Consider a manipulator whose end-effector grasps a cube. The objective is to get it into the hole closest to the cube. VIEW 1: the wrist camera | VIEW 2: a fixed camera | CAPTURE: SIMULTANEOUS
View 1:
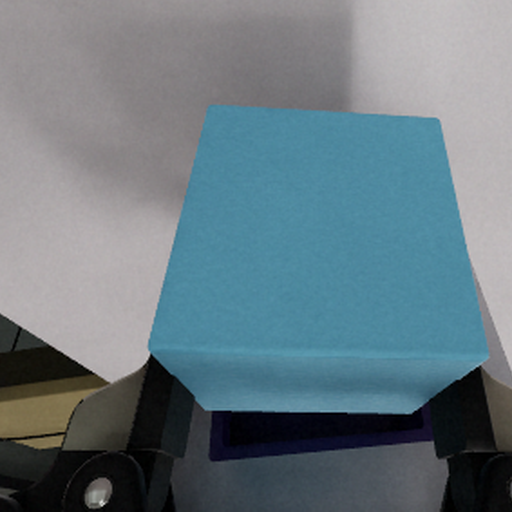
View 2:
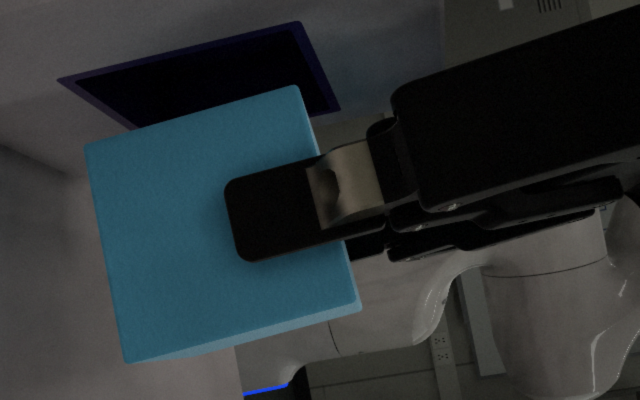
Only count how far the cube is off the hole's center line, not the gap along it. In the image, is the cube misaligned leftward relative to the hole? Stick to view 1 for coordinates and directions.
Yes
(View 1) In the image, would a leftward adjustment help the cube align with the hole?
No
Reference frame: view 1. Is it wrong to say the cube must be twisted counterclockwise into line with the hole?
No
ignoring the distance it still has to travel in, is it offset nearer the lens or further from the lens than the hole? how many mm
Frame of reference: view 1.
further from the lens, 3 mm
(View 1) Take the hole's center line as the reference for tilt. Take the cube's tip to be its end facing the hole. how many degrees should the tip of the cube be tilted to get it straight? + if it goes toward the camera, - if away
+6°
